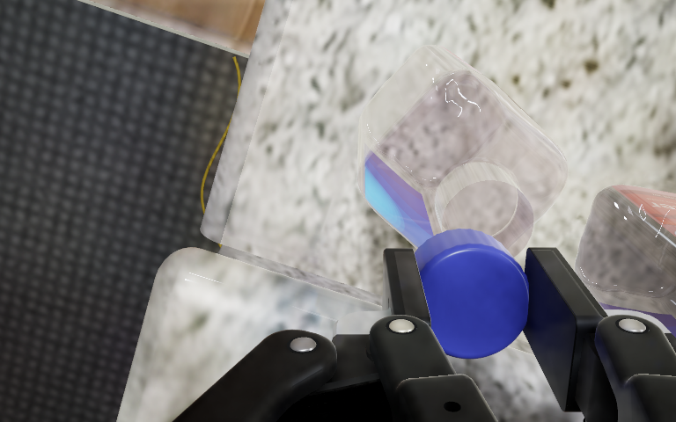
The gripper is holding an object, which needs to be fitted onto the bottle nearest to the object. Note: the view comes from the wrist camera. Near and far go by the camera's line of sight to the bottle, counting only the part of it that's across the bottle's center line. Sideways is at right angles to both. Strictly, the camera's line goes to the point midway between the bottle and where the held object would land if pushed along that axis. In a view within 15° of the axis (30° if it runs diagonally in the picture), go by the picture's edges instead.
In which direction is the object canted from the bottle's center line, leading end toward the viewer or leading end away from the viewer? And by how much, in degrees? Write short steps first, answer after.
If it were straight, the object would be seen about 25° from end-on
It's seen about 20° from end-on
Its tail end leans 25 - 20 = 5° toward the viewer, so its leading end points away from the viewer
So: away, 5°

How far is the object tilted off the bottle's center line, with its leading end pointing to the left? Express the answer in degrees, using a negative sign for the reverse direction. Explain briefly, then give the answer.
Leading end at (460, 284)
10 mm back along its center line: (467, 295)
If it were straight, that would be at (465, 300)
The difference has a component of 3.0 px to the right
At about 3.94 px/mm, that's 3.0 / 3.94 = 0.8 mm
Its tail end leans asin(0.8 / 10) = 5° that way, so its leading end points to the left
So: 5

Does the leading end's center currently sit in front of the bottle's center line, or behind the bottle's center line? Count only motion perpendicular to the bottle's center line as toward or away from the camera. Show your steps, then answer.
Leading end at (460, 284), bottle at (487, 224)
Gap along the axis ≈ 11.9 mm
Pushed straight on, it lands at (454, 267)
Its miss has a component of 27.7 px away from the viewer
Scale that way ≈ 3.28 px/mm
Offset = 27.7 / 3.28 = 8.4 mm
So: behind

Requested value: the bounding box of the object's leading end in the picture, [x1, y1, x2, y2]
[403, 228, 517, 338]

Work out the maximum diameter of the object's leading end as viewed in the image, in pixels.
116 px

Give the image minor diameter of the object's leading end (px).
109 px

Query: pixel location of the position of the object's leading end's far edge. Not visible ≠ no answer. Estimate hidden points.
(482, 333)

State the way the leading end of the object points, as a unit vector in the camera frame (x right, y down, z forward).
[0.01, -0.19, 0.98]

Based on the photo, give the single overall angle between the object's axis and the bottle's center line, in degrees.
7°
